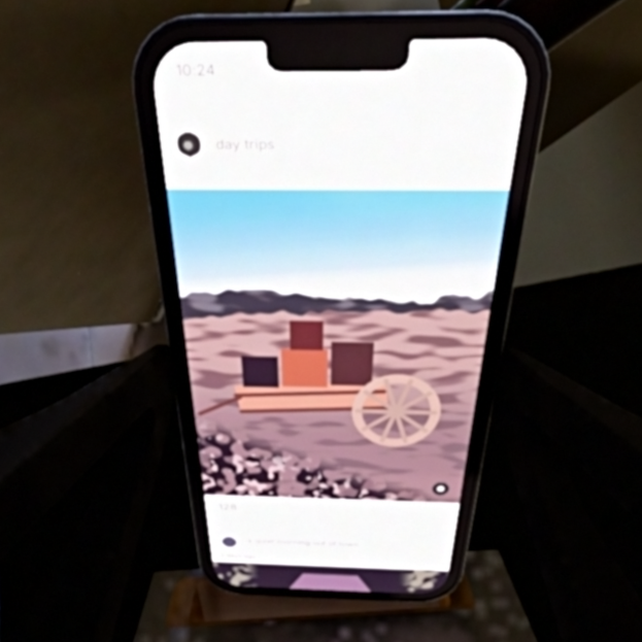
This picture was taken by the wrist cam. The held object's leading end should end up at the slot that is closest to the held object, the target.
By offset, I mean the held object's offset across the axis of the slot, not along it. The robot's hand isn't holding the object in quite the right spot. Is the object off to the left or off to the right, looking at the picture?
It's off to the right.
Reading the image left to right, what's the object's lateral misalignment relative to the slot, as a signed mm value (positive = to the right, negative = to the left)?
+3.4 mm
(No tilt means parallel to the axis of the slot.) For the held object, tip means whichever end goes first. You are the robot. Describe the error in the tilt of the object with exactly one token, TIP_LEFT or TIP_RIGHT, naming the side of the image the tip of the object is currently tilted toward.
TIP_LEFT
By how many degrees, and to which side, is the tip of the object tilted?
3.6° to the left
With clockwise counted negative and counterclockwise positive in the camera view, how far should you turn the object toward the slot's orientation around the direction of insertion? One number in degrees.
+3.5°
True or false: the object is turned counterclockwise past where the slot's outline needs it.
False
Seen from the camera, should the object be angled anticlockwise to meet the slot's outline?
Yes
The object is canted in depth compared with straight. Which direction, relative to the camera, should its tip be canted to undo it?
Toward the camera
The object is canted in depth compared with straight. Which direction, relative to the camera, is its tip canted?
Away from the camera
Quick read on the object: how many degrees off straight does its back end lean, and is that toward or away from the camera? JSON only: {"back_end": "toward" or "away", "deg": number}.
{"back_end": "toward", "deg": 2.0}
